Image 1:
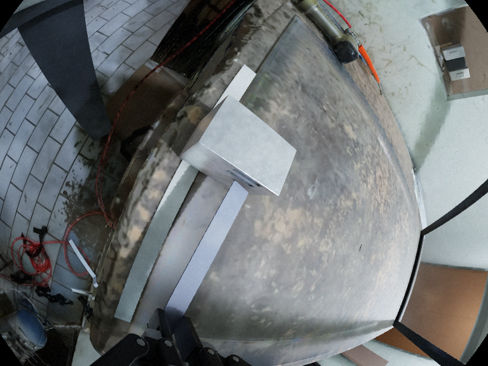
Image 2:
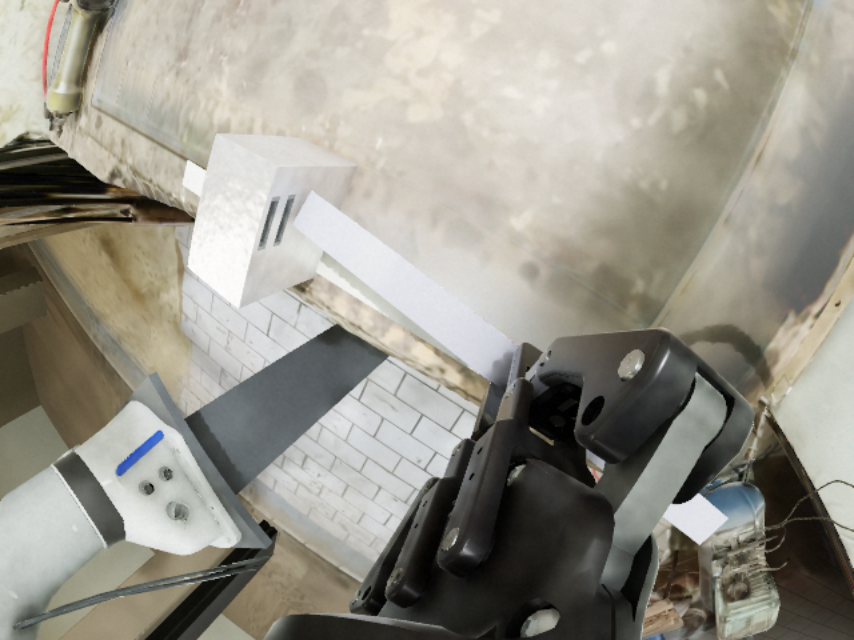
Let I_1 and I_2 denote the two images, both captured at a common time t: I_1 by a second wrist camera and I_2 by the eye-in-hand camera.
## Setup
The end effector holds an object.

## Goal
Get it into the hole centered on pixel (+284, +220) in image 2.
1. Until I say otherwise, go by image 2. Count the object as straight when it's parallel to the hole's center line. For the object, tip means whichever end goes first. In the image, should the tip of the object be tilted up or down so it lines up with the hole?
down

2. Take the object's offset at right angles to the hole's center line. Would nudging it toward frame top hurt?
Yes

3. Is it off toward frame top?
Yes

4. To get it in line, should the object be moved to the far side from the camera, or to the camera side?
To the camera side, 4 mm.

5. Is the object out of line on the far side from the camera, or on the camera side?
On the far side from the camera, 4 mm.

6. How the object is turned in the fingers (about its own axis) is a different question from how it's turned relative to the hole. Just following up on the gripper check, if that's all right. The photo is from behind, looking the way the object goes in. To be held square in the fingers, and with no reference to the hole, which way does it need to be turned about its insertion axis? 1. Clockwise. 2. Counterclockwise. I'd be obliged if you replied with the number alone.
2

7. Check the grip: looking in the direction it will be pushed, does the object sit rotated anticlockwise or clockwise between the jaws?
It sits rotated clockwise between the jaws.

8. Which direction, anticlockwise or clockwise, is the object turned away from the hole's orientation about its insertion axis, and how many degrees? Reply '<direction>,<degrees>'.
clockwise,11.7

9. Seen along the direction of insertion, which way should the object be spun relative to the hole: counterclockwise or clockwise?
It should be spun counterclockwise.
